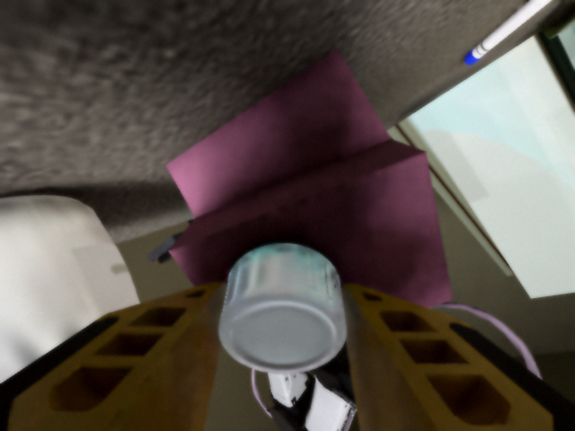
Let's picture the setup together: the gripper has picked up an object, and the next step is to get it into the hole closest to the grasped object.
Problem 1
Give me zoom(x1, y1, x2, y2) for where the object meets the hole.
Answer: zoom(160, 130, 400, 370)
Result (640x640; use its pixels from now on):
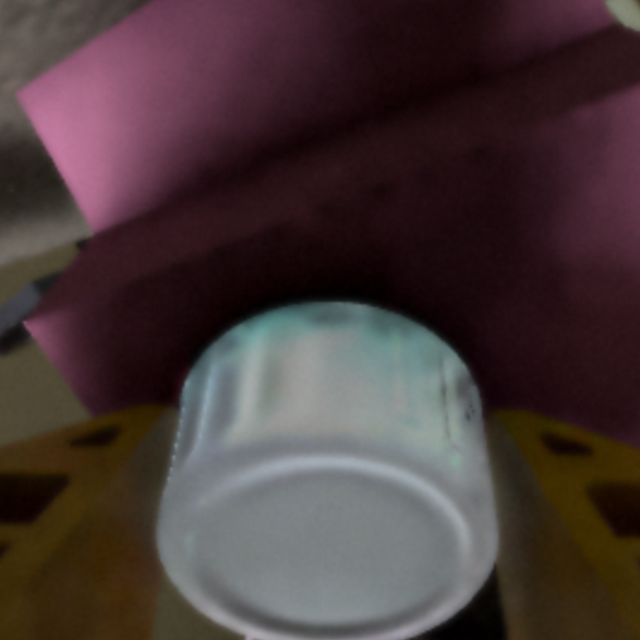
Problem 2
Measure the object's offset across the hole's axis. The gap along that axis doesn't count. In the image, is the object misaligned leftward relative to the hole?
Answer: No
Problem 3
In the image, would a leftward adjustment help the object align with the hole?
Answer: Yes
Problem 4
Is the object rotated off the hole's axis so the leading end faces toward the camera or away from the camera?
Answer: toward
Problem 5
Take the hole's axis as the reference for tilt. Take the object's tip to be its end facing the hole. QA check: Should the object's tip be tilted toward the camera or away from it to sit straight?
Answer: The tip should be tilted 4° away from the camera.
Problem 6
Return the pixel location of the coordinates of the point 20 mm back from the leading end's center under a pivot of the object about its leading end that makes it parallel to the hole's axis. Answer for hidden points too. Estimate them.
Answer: [327, 530]
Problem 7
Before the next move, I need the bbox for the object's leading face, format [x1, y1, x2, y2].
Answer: [182, 299, 480, 521]
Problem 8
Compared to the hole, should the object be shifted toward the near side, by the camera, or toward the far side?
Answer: Toward the far side, 3.3 mm.
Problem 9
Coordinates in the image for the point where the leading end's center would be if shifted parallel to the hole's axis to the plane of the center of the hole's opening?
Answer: [331, 409]
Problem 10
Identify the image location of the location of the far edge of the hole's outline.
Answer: [323, 536]
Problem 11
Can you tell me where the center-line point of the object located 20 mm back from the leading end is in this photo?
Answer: [327, 538]
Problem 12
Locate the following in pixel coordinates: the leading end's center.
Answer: [330, 422]
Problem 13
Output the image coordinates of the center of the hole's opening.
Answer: [326, 425]
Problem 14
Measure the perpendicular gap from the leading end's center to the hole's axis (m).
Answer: 0.0034 m
